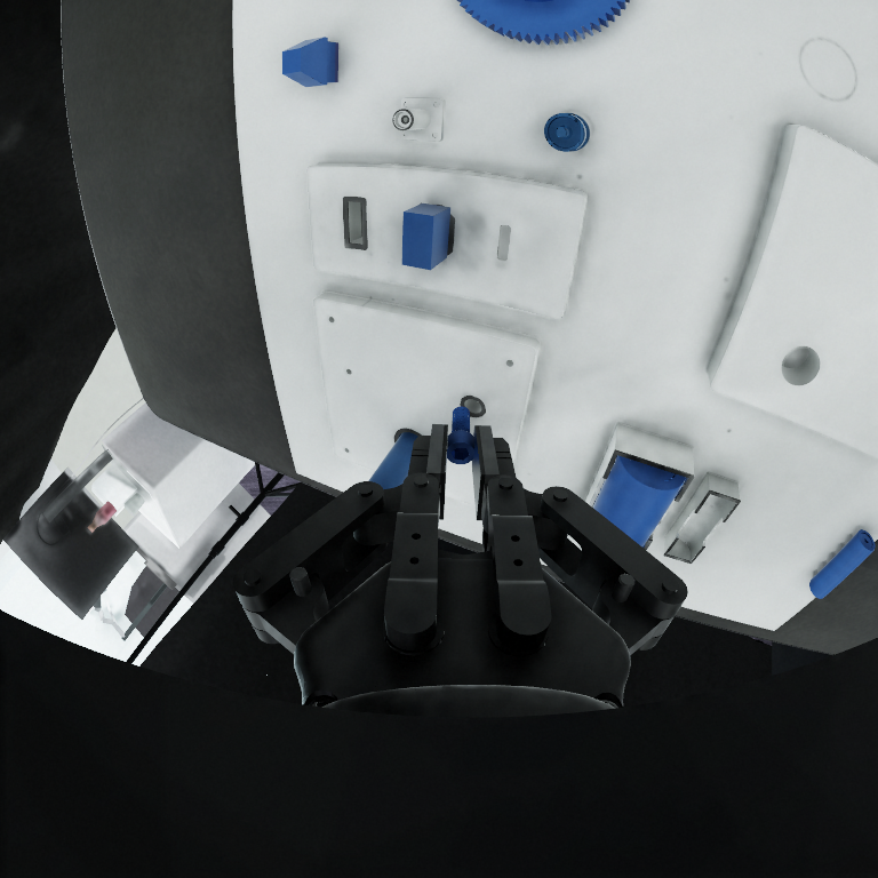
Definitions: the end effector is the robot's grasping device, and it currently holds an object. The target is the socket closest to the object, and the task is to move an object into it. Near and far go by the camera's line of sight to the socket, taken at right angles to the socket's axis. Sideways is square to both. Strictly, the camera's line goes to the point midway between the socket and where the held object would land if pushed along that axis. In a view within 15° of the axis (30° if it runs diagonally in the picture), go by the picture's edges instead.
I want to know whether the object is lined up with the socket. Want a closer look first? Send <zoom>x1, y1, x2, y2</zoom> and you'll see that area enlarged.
<zoom>410, 350, 530, 470</zoom>
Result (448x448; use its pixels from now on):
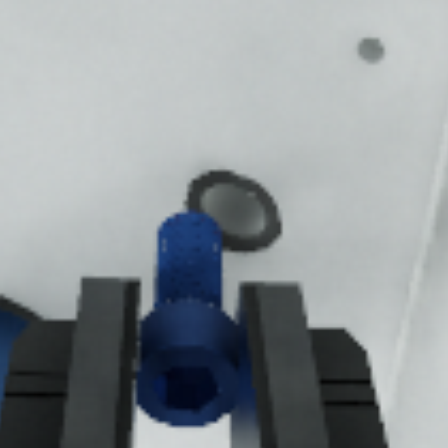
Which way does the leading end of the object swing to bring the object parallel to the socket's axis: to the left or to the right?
right
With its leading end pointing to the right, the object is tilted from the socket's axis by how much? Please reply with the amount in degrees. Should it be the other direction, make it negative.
-18
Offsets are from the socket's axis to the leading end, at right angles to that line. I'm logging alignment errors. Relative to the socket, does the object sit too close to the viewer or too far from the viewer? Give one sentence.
It sits too far from the viewer.
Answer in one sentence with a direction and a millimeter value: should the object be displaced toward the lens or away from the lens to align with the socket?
It should be displaced 1.9 mm toward the lens.
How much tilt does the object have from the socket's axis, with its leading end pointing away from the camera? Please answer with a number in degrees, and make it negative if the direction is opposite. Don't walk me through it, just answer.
9
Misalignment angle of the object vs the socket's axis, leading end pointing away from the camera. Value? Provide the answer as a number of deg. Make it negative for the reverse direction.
9
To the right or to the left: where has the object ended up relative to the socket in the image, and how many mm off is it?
To the left, 3.3 mm
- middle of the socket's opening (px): (232, 212)
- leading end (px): (189, 234)
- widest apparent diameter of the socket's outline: 69 px
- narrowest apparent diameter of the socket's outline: 52 px
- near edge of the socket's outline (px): (246, 189)
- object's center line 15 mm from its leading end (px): (187, 310)
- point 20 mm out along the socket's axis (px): (177, 308)
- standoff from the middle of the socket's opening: 5.6 mm
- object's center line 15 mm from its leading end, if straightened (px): (145, 306)
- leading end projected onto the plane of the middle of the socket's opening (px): (204, 209)
